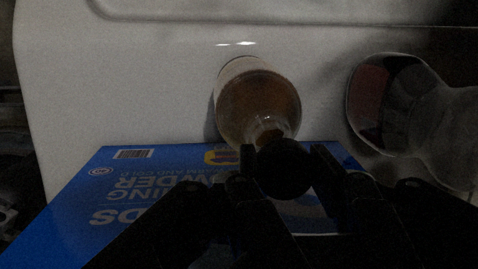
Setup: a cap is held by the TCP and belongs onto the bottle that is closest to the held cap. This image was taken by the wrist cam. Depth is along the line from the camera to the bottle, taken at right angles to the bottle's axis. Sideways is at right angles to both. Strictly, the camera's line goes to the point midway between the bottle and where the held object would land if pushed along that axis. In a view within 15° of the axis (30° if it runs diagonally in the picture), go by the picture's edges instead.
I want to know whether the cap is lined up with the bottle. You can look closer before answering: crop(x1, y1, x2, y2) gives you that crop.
crop(230, 110, 330, 210)
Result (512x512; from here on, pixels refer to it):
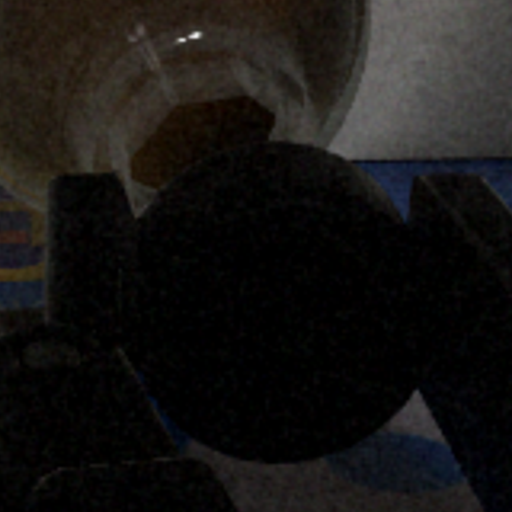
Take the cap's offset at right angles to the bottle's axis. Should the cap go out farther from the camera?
No
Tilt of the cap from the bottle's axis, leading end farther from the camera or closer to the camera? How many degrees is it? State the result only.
farther, 2°
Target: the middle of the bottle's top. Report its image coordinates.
(221, 183)
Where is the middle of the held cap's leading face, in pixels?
(265, 278)
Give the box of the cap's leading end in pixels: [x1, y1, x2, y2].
[119, 140, 410, 408]
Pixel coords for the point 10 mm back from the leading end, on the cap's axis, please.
(284, 320)
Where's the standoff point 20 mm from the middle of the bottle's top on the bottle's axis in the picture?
(252, 256)
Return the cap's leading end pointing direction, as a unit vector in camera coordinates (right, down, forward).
[-0.05, -0.32, 0.95]
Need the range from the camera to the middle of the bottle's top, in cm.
18.7 cm
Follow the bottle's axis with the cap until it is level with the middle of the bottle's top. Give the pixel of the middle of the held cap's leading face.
(230, 198)
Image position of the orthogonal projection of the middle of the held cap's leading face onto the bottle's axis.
(255, 261)
